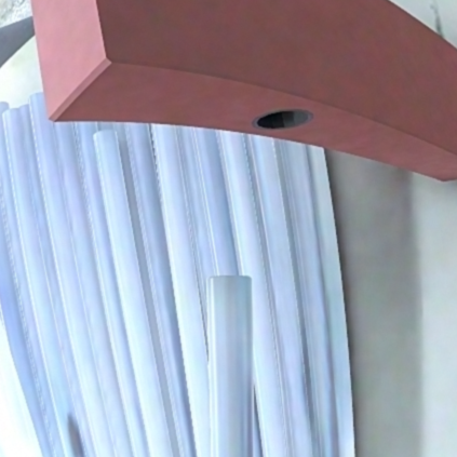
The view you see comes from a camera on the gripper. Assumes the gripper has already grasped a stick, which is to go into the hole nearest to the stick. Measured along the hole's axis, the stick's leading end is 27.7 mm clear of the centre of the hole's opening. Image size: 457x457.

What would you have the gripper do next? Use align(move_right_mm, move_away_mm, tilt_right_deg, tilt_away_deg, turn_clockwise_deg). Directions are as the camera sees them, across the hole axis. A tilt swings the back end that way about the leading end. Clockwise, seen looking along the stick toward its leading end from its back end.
align(13.9, 2.3, 8, 0, 0)
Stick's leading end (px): [229, 276]
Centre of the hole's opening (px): [282, 119]
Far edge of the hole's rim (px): [282, 127]
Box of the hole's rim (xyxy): [256, 110, 308, 128]
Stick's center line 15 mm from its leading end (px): [231, 361]
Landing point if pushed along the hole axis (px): [201, 128]
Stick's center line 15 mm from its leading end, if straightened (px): [243, 360]
